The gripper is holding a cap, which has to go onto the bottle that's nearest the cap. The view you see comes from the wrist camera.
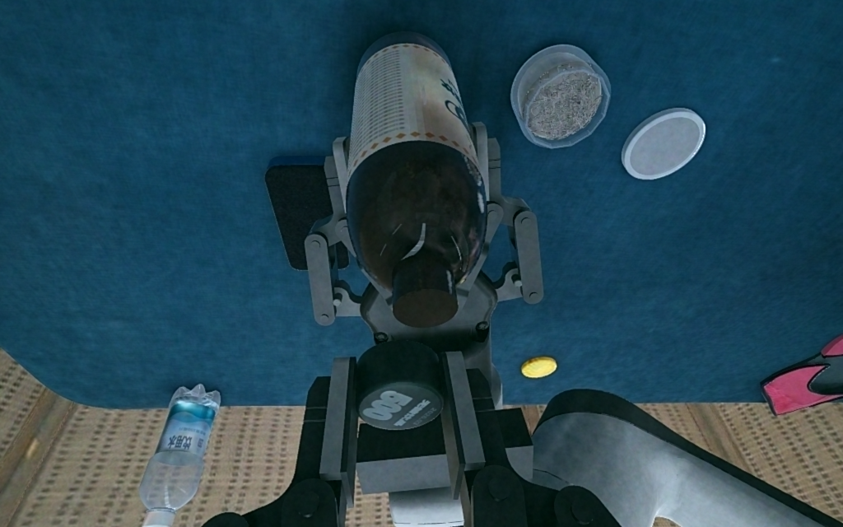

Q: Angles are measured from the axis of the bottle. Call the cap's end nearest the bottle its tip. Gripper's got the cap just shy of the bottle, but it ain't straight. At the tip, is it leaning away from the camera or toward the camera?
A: Away

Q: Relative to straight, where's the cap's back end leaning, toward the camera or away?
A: It's leaning toward the camera.

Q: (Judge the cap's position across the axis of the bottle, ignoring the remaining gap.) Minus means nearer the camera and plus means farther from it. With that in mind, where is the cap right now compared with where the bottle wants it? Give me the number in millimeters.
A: +4.5 mm

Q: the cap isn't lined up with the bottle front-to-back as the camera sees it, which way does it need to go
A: forward, toward the camera

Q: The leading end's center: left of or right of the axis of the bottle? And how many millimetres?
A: left, 10.8 mm

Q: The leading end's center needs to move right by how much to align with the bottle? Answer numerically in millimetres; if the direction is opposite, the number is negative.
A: +10.8
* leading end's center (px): (398, 366)
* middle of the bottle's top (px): (425, 309)
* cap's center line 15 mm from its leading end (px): (400, 406)
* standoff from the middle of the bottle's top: 19.6 mm
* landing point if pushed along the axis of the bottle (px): (396, 318)
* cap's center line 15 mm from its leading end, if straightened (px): (399, 409)
